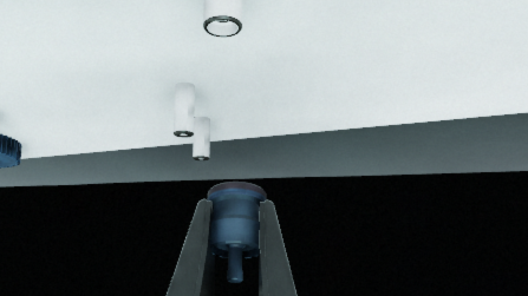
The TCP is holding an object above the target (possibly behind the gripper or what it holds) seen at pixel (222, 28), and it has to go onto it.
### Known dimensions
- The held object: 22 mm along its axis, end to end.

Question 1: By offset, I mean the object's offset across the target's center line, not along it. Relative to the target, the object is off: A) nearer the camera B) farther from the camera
B
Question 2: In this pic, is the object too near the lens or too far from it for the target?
Too far
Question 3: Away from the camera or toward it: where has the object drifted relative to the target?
Away from it
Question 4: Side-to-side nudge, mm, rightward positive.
-3.9 mm
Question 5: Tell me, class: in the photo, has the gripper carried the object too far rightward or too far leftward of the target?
It has carried it too far rightward.
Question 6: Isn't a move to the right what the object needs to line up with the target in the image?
No
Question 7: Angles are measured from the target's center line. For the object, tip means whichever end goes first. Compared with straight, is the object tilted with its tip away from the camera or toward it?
It's tilted with its tip away from the camera.
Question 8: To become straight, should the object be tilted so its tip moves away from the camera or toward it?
It should be tilted so its tip moves toward the camera.
